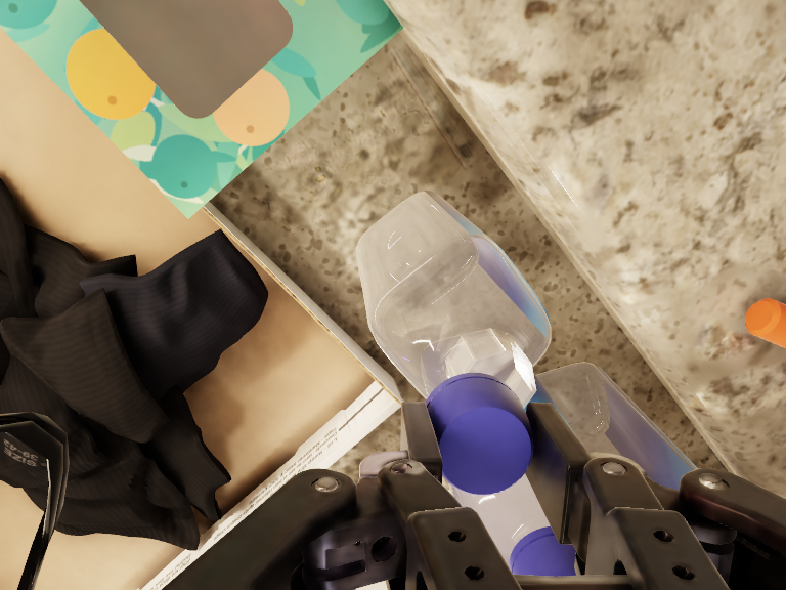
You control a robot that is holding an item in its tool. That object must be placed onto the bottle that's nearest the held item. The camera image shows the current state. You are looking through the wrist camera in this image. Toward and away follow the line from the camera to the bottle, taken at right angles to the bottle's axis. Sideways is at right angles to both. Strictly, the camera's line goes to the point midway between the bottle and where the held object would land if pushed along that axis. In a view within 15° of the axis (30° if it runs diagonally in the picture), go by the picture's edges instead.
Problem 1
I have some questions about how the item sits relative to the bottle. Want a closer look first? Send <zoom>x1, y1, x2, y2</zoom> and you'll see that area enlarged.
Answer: <zoom>350, 310, 570, 530</zoom>
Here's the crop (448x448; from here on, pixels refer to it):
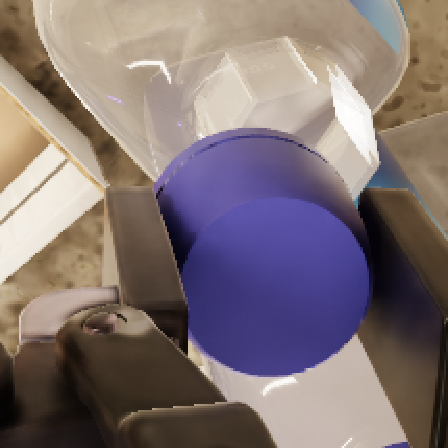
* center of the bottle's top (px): [298, 157]
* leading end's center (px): [247, 226]
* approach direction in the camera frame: [-0.10, -0.32, 0.94]
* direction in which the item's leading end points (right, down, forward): [-0.04, -0.16, 0.99]
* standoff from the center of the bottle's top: 6 mm
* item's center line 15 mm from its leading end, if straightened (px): [272, 284]
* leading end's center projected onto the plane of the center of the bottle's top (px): [238, 207]
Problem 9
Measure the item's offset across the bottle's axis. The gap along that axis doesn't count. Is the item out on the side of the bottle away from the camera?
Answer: Yes
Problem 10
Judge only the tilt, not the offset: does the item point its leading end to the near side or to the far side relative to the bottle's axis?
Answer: far side
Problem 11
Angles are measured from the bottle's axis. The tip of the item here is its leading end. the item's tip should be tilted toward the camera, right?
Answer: yes
